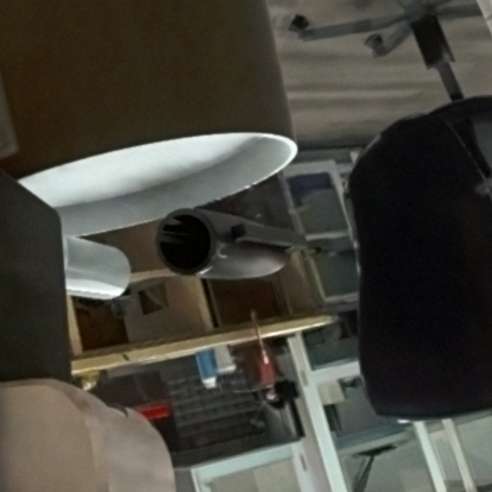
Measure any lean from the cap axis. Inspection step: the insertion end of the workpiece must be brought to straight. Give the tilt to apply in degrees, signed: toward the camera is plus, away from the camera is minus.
5.9°

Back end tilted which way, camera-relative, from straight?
Toward the camera.

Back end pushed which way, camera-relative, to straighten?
Away from the camera.

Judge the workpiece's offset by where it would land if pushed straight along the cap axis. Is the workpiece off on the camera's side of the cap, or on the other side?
the other side

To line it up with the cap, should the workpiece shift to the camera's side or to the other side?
the camera's side

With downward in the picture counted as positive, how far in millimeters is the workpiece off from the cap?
+6.6 mm

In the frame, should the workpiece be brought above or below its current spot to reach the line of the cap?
Above

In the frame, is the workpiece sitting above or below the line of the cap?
Below

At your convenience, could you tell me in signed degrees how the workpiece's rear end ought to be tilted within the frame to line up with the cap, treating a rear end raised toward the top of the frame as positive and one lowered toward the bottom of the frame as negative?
-3.8°

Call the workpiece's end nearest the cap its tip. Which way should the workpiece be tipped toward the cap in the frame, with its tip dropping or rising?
rising

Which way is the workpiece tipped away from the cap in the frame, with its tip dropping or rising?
dropping
